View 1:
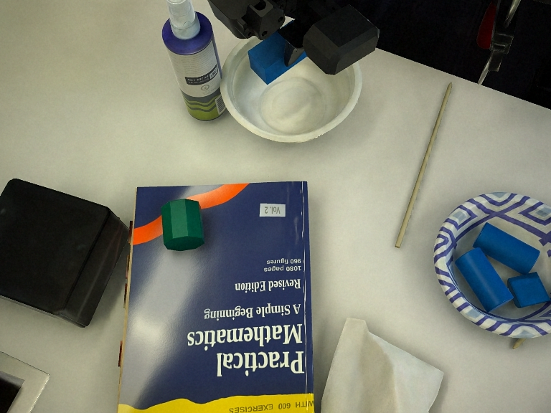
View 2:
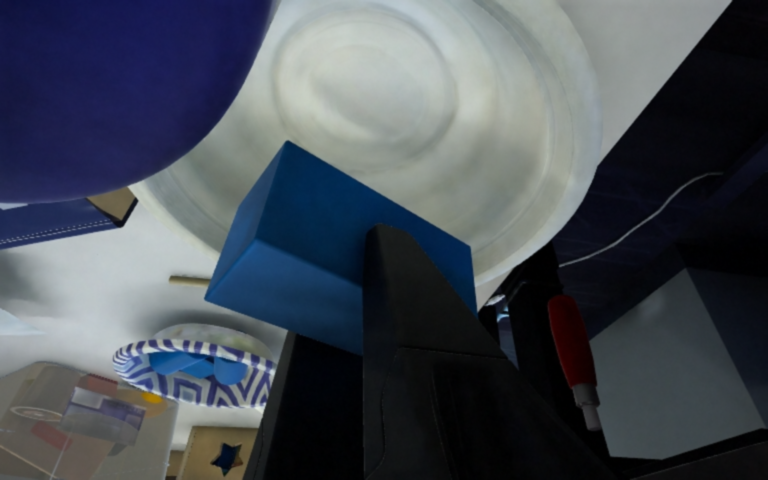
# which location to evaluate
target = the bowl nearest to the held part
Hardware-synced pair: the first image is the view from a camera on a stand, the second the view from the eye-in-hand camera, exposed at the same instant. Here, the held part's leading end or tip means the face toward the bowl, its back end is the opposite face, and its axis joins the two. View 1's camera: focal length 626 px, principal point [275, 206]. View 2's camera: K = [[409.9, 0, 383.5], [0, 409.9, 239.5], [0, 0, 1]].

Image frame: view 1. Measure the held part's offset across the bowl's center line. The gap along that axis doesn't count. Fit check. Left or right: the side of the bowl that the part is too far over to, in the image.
Left

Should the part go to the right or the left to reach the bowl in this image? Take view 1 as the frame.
The right

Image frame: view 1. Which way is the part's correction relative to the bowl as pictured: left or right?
Right

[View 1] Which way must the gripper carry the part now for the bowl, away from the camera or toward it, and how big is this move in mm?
Toward the camera, 7.3 mm.
